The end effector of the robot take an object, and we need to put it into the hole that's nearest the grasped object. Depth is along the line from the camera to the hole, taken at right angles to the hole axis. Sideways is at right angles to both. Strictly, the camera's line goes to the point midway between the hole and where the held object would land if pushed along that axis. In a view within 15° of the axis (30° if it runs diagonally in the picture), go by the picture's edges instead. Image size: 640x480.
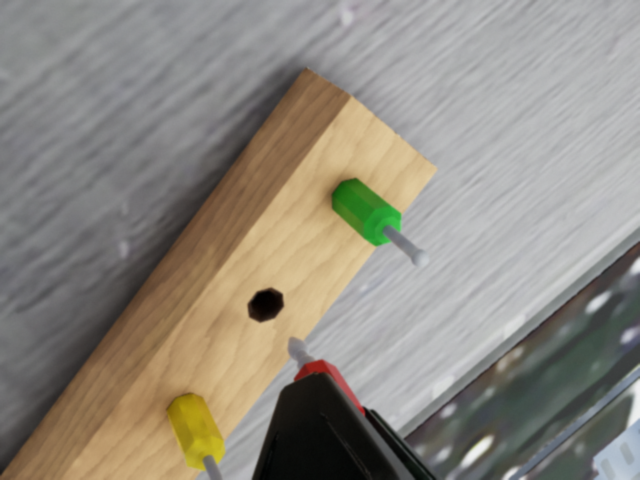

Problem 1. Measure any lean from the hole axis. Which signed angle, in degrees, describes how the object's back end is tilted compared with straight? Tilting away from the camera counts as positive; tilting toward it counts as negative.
-8°

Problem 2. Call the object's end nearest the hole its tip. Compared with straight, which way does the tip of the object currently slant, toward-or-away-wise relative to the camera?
Away from the camera

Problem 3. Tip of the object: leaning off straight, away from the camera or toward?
Away

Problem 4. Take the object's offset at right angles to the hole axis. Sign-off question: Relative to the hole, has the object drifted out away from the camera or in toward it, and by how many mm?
Out away from the camera, 2 mm

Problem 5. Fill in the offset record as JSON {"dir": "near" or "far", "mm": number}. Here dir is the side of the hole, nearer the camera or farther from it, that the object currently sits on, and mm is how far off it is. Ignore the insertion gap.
{"dir": "far", "mm": 2}

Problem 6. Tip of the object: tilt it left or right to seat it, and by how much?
Left by 3°

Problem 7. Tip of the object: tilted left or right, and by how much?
Right by 3°

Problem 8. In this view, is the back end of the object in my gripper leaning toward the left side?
Yes
